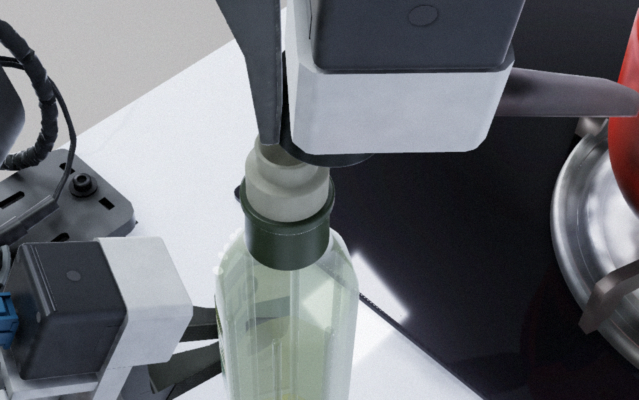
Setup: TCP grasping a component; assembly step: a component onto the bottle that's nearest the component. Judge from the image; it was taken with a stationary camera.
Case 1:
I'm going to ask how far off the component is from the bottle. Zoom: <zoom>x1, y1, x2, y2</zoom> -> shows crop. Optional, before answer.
<zoom>170, 20, 420, 270</zoom>
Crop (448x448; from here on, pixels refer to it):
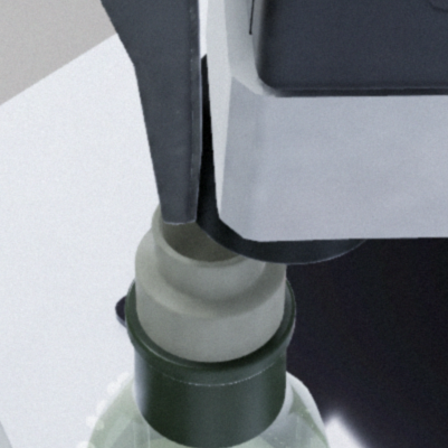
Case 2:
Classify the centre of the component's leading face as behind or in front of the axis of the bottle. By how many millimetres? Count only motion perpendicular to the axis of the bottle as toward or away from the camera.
2.2 mm in front
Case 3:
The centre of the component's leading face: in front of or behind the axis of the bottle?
in front
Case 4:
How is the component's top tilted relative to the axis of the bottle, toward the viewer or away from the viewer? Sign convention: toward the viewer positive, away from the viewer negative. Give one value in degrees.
-7
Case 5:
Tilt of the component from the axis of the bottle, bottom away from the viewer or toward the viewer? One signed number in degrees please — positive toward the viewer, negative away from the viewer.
7
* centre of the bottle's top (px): (211,222)
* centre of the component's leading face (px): (286,200)
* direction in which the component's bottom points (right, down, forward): [-0.04, 0.73, 0.69]
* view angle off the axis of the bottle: 43 degrees
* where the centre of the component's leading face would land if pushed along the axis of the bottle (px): (283,235)
